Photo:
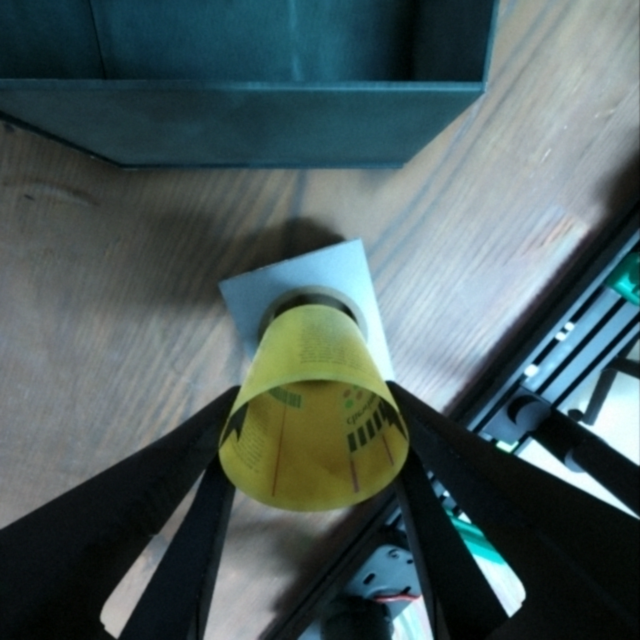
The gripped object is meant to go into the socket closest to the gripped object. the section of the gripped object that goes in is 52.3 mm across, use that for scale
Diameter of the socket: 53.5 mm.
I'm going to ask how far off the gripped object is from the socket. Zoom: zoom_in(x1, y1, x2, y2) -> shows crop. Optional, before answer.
zoom_in(160, 210, 450, 500)
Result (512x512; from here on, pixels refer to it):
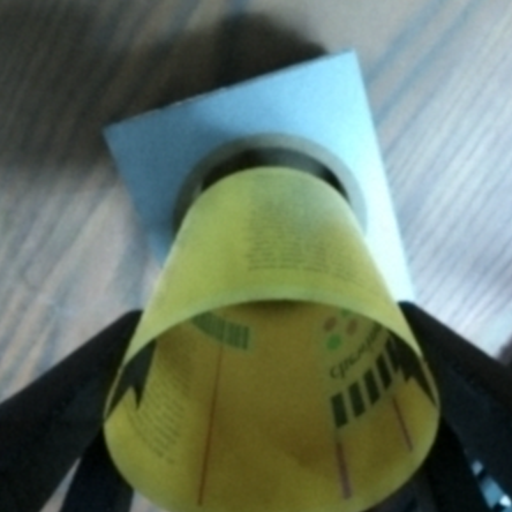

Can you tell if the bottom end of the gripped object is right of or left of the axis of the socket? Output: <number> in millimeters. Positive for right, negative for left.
-0.3

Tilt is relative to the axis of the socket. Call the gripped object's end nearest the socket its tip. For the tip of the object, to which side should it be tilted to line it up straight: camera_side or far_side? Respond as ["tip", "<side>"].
["tip", "far_side"]

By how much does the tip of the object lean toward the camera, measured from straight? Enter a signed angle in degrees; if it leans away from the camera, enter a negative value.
6°
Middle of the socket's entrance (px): (270, 227)
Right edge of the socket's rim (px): (353, 226)
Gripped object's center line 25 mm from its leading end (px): (270, 291)
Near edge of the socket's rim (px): (269, 144)
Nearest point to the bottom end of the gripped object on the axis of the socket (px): (270, 240)
